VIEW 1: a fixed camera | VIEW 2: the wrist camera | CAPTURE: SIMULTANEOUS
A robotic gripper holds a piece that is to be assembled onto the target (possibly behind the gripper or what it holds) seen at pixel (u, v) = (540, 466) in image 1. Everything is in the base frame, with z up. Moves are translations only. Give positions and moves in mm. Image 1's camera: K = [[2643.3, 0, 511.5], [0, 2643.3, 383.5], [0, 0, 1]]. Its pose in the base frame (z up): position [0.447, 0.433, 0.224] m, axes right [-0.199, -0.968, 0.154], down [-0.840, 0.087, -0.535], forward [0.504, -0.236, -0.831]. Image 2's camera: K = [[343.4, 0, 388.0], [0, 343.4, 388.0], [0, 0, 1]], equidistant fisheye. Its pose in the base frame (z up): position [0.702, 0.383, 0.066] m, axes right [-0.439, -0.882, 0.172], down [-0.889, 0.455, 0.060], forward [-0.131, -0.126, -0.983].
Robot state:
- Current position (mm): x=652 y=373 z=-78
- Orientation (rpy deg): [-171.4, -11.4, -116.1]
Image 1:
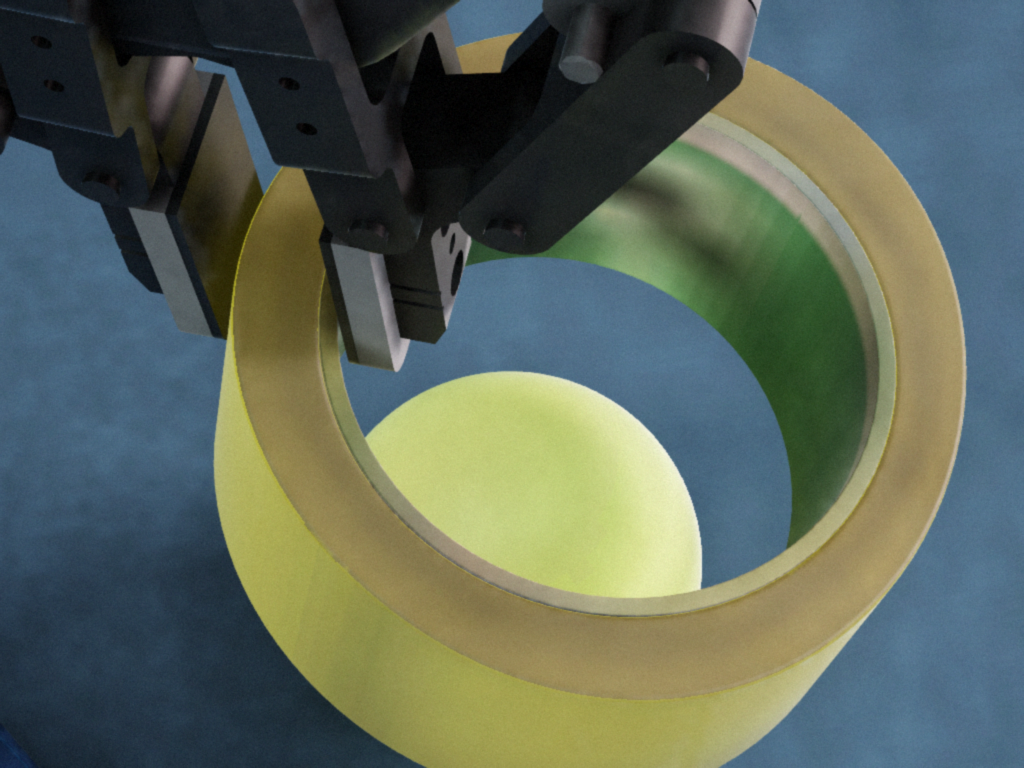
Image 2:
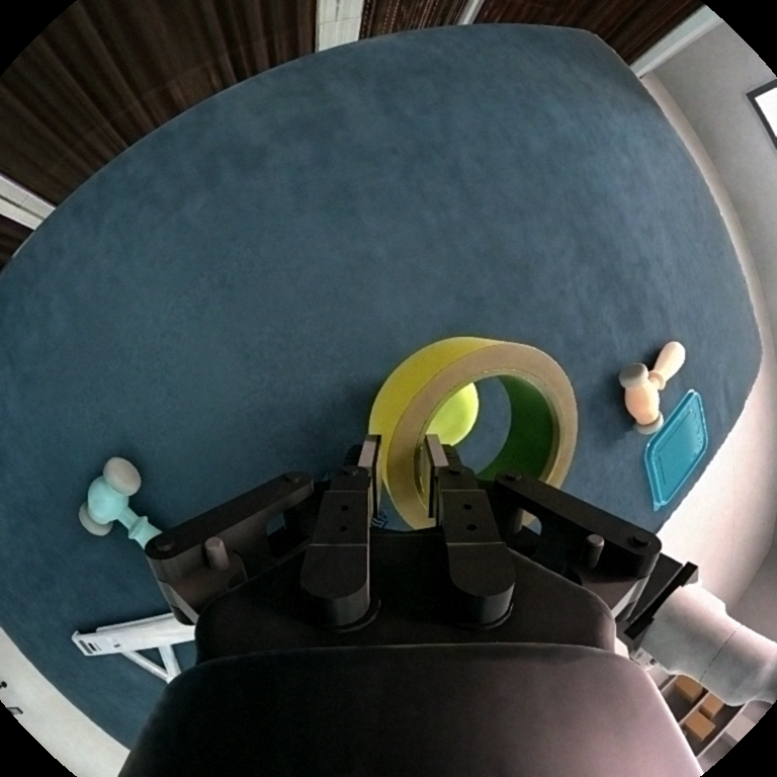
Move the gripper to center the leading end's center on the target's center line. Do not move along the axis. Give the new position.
x=660 y=372 z=-78
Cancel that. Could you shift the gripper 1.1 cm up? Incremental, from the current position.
x=0 y=0 z=11
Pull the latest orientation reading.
[-171.4, -11.4, -116.1]
